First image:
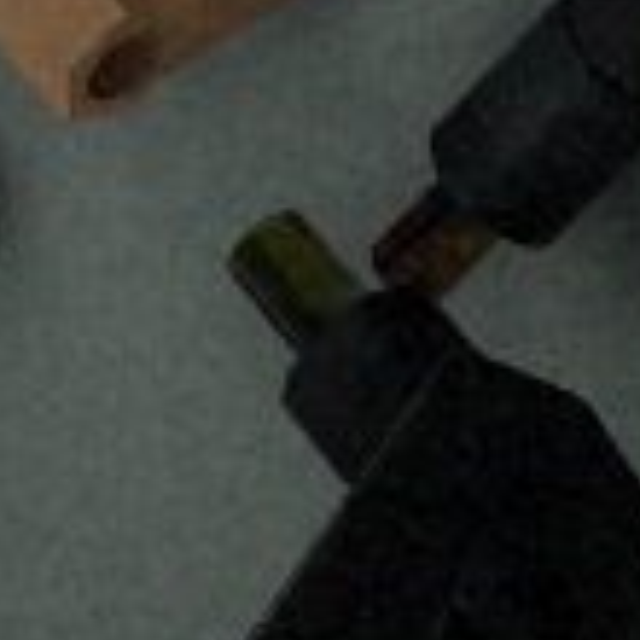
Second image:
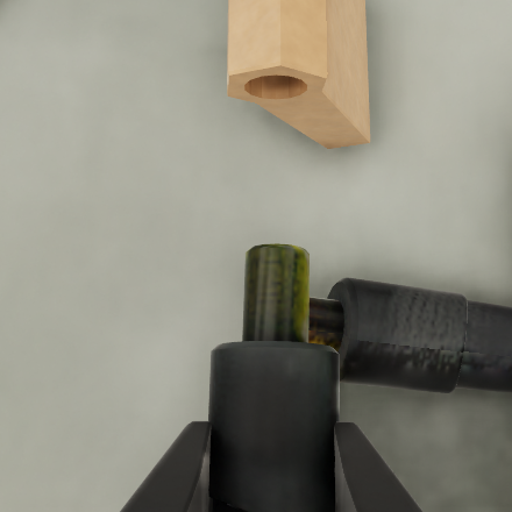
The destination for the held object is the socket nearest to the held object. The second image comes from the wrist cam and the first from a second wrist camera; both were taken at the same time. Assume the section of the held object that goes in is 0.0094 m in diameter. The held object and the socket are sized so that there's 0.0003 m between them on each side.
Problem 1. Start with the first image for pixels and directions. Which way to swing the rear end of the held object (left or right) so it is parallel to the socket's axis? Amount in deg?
right, 2°
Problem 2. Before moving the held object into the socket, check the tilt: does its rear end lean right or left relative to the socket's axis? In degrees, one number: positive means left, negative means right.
2
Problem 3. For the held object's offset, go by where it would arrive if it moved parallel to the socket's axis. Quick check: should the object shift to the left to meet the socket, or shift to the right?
It should shift to the right.
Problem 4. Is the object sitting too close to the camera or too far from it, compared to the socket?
Too close
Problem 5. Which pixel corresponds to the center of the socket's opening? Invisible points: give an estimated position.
(125, 66)
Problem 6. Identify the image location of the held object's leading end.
(261, 240)
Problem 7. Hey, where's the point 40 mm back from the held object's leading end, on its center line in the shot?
(527, 552)
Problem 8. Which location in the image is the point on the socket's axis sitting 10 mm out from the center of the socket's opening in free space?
(182, 127)
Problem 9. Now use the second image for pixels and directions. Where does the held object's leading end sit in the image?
(277, 250)
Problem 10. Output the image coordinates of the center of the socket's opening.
(275, 87)
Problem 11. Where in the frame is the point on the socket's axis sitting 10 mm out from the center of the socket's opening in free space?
(276, 148)
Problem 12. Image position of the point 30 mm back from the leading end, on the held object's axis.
(272, 470)
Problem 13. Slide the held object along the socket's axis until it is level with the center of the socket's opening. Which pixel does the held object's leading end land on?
(276, 79)
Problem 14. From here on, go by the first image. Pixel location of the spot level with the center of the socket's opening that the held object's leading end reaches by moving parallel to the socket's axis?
(104, 69)
